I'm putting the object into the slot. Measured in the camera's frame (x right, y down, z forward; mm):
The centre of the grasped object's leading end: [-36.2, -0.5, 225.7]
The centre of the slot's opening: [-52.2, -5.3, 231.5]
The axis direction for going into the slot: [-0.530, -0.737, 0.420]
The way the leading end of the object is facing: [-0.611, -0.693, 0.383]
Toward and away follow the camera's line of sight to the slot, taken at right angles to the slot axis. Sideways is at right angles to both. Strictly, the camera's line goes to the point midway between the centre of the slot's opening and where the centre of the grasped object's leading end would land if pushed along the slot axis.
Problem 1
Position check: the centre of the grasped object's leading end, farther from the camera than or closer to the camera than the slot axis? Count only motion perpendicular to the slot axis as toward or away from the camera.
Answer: Closer
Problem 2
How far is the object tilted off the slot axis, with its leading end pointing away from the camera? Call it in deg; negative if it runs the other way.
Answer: -1
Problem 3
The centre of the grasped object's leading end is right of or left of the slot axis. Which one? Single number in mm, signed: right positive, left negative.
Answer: +10.0
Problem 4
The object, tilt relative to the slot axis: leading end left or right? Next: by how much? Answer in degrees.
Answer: 6° left
